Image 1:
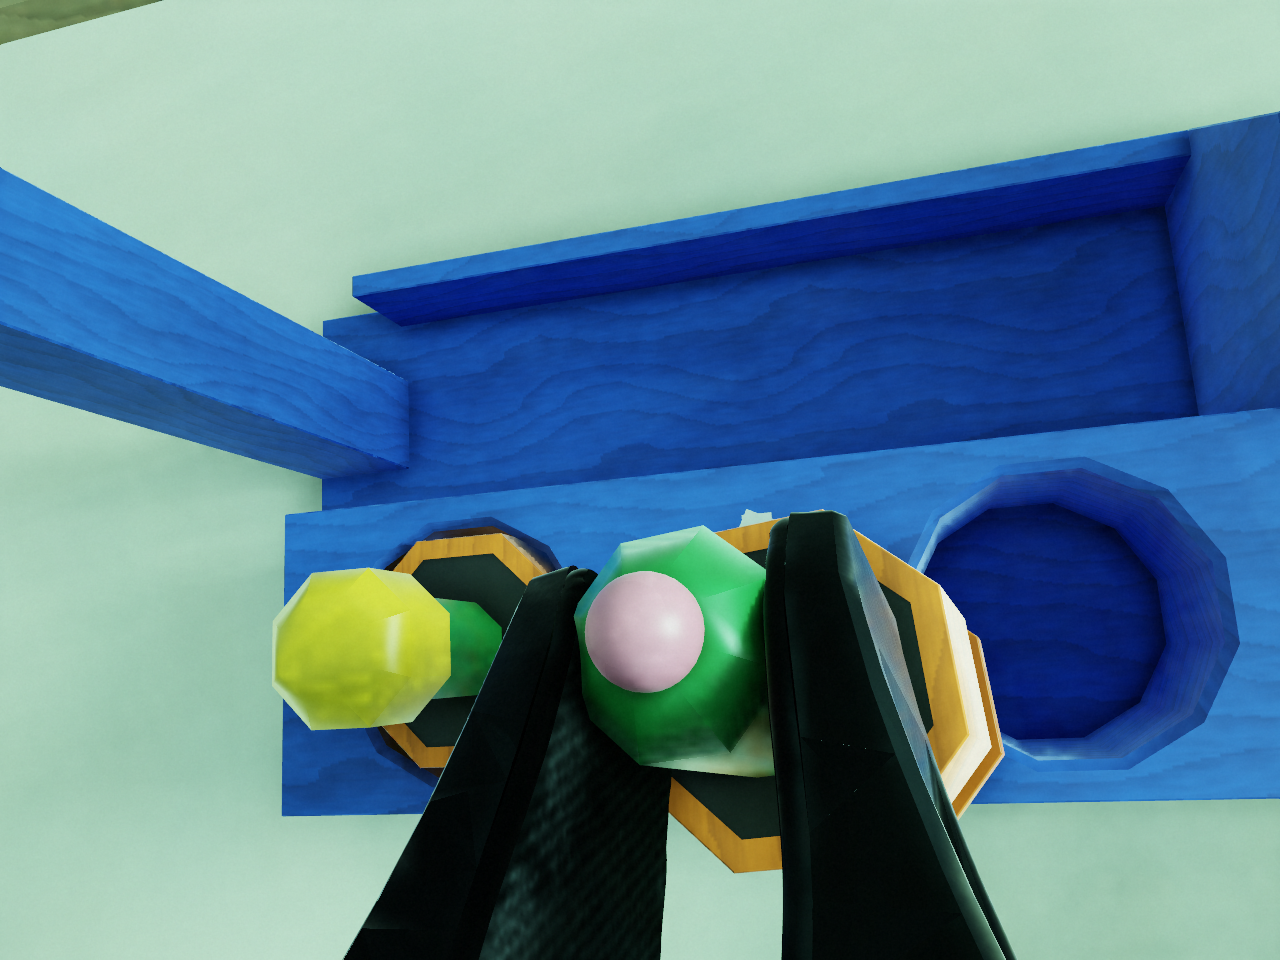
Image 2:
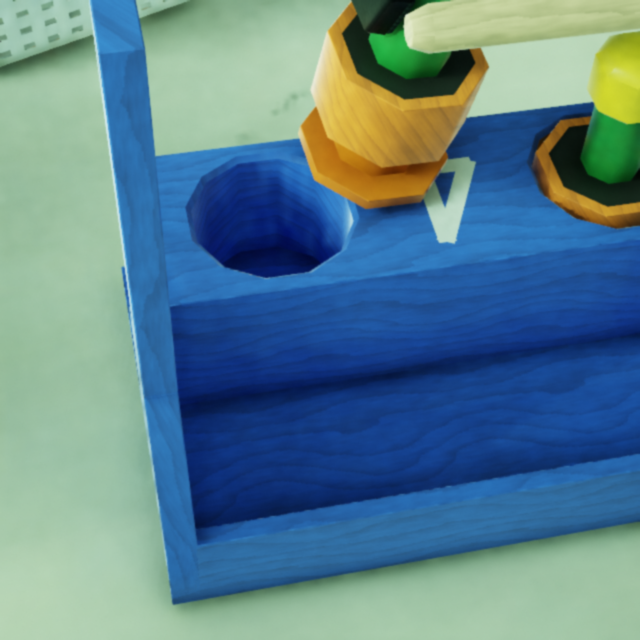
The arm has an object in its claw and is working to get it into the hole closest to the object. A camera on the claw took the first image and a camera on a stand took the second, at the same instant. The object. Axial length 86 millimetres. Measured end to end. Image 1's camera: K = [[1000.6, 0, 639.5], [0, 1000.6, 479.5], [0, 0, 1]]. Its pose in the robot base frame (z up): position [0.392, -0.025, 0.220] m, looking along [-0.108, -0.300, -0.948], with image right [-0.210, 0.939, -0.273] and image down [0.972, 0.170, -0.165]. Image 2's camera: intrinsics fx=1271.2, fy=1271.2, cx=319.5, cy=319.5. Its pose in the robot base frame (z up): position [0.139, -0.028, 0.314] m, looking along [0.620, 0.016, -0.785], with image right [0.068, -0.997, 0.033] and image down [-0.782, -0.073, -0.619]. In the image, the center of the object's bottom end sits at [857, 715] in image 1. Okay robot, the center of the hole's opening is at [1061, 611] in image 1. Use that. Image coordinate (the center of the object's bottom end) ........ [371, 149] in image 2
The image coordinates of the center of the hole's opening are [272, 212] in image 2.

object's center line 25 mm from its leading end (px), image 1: [816, 699]
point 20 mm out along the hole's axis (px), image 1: [1080, 605]
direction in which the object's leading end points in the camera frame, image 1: [0.41, 0.29, 0.87]
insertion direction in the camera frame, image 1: [0.27, 0.16, 0.95]
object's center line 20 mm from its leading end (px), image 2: [388, 104]
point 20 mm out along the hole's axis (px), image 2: [272, 160]
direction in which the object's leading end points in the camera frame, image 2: [-0.20, 0.51, 0.84]
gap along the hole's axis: 5.3 mm
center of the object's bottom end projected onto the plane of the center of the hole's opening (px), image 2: [370, 163]
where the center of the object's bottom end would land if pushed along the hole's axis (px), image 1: [859, 713]
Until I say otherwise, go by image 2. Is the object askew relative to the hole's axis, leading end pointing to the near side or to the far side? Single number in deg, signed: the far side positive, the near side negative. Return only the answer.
6
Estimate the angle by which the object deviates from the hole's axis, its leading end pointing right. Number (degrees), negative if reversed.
-10
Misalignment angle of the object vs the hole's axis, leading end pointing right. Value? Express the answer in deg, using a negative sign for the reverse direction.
-10
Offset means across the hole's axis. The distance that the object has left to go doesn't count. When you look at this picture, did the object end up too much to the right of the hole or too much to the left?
right
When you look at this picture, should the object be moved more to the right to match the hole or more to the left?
left
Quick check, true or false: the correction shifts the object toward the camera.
True
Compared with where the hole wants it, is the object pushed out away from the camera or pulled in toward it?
Pushed out
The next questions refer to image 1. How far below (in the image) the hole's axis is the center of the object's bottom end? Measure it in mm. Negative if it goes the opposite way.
15.7
